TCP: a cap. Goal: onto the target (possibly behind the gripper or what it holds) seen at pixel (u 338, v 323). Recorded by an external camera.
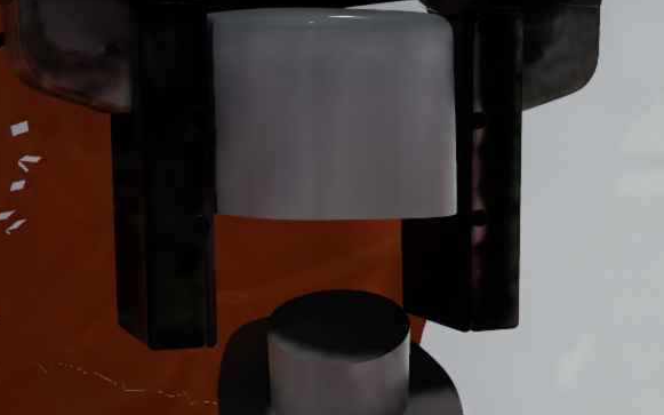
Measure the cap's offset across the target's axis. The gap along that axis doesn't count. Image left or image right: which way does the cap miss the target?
Image left
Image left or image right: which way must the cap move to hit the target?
Image right
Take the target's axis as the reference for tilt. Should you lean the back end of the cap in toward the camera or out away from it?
toward
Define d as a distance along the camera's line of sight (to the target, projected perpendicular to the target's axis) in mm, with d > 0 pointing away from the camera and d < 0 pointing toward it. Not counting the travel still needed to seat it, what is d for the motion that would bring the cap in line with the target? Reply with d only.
3.2
